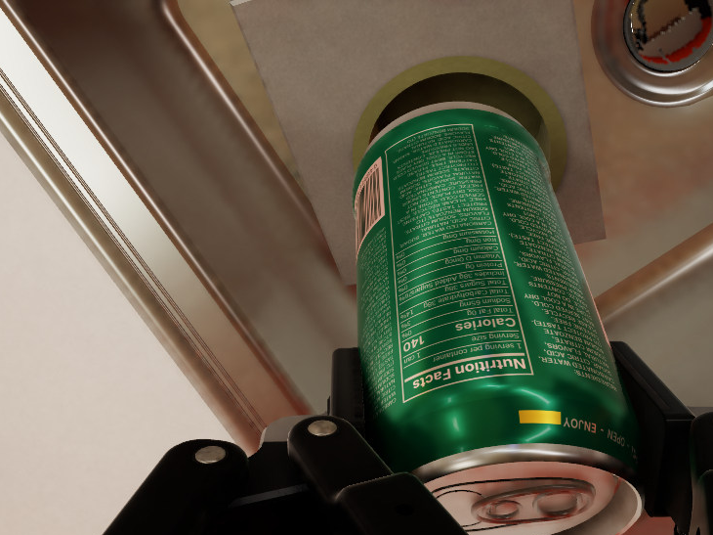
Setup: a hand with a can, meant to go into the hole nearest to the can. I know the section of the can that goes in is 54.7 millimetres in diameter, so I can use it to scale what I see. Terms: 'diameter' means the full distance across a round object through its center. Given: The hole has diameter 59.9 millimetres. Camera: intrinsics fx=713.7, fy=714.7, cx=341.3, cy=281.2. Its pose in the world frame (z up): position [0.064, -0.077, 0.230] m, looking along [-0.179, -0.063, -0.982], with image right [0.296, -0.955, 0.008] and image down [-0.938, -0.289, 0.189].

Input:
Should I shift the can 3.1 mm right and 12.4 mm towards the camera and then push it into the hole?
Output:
No. That move goes the wrong way. Swing the can's rear end 8° left and 10° towards the camera, pivoting on its leading end. Shift the can 3.1 mm right and 12.4 mm away from the camera. Then guide it straight in.
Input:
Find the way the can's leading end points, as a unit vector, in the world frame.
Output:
[0.57, 0.19, -0.80]
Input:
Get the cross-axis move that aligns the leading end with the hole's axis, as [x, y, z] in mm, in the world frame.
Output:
[-9.4, -7.1, -5.1]
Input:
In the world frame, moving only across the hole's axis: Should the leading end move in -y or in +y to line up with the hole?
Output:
-y
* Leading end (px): (446, 176)
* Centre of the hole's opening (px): (457, 159)
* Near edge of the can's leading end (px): (450, 99)
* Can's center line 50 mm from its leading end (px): (470, 311)
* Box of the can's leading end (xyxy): [356, 99, 537, 240]
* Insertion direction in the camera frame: [0.13, -0.61, 0.78]
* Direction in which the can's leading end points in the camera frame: [-0.01, -0.74, 0.67]
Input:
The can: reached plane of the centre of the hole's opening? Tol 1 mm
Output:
No
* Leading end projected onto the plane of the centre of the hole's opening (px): (448, 125)
